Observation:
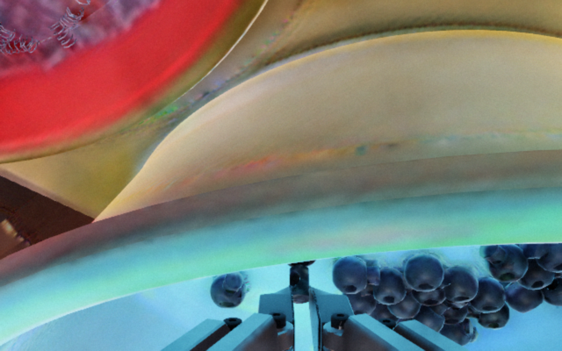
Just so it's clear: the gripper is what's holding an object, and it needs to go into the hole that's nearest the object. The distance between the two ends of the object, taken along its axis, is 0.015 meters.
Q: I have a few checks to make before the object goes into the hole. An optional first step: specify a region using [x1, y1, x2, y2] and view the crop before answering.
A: [260, 230, 360, 330]
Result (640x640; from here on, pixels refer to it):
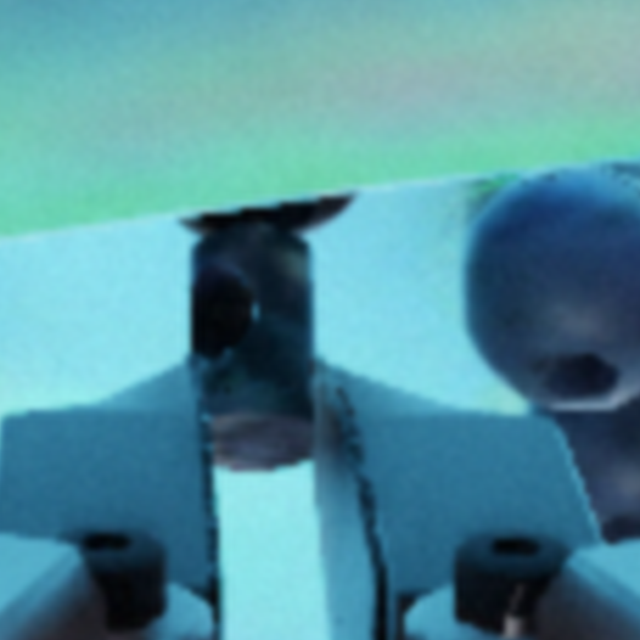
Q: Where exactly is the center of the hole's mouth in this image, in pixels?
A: [253, 203]
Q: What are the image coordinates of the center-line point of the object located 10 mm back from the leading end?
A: [253, 365]
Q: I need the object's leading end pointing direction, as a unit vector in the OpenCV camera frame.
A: [0.00, -0.80, 0.59]
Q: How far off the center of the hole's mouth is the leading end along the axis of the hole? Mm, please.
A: 1.6 mm
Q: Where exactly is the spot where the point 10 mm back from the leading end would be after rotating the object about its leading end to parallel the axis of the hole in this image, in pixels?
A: [251, 364]
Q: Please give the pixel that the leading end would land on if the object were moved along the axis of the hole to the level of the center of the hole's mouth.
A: [249, 203]
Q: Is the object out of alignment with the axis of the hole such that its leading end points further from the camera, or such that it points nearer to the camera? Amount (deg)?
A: 0 deg
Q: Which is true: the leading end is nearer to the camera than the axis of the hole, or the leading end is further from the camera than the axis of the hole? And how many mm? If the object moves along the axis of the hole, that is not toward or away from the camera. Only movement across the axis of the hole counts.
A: 0.1 mm further
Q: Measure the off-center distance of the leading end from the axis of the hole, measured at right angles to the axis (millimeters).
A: 0.3
